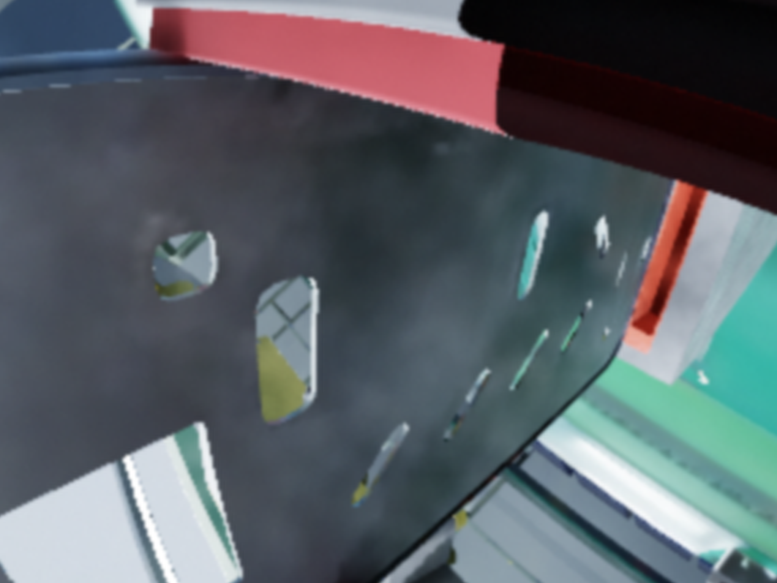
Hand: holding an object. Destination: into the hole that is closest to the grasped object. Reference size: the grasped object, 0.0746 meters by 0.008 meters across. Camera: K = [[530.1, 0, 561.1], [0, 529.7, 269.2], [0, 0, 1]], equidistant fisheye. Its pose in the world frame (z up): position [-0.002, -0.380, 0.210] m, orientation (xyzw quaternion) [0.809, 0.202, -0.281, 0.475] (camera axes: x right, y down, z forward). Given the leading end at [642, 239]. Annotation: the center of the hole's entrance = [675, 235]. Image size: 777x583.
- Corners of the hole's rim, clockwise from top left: [698, 123], [725, 133], [652, 337], [629, 325]
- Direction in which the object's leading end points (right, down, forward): [0.45, -0.23, 0.86]
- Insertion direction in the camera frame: [0.52, -0.20, 0.83]
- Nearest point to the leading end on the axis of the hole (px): [634, 254]
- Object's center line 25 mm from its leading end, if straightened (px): [600, 256]
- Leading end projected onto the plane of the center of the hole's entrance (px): [682, 223]
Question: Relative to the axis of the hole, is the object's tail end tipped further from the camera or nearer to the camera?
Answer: Nearer
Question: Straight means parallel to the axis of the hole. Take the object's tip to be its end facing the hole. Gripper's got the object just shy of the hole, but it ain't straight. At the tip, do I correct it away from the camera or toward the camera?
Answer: Toward
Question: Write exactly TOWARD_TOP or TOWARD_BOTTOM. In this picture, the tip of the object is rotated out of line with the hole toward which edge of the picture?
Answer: TOWARD_TOP
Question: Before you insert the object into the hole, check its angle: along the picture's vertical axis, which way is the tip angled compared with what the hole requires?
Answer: Up
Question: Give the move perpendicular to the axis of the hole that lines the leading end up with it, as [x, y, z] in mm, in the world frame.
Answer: [0.3, -3.8, 2.9]
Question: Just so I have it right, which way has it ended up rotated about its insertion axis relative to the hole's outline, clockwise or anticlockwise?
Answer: Anticlockwise
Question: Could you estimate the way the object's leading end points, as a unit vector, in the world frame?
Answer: [-0.02, -0.63, -0.78]
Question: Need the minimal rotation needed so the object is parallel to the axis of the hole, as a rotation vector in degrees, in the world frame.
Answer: [1, -3, 3]
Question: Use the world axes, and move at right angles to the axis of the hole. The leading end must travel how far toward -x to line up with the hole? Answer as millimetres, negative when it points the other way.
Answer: -0.3
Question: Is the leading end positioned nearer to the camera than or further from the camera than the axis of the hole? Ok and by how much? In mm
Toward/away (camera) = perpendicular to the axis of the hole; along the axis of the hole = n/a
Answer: 3.9 mm nearer
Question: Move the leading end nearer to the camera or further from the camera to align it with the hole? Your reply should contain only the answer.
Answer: Further
